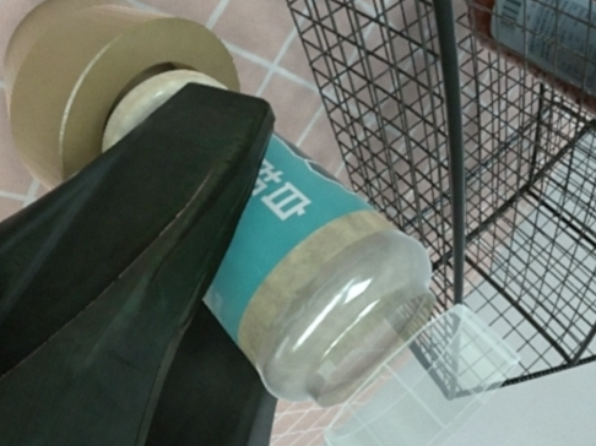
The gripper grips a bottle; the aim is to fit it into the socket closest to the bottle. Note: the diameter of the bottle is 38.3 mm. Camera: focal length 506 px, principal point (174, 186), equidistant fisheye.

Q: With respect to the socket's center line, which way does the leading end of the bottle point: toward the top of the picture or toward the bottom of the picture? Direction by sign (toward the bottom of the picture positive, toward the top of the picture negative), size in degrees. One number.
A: -13
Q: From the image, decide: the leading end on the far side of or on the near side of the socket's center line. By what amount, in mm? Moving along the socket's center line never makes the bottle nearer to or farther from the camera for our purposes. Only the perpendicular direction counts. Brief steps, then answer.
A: Leading end at (165, 133), socket at (162, 132)
Gap along the axis ≈ 10.9 mm
Pushed straight in, it lands at (141, 122)
Its miss has a component of 23.8 px to the near side
Scale that way ≈ 2.59 px/mm
Offset = 23.8 / 2.59 = 9.2 mm
Answer: Near side, 9.2 mm
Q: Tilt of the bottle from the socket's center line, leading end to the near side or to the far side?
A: Far side
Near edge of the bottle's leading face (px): (112, 106)
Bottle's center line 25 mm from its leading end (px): (215, 184)
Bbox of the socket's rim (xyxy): [101, 61, 215, 199]
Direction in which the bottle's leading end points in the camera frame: [-0.47, -0.54, 0.70]
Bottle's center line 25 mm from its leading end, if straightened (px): (233, 166)
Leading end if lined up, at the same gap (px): (187, 144)
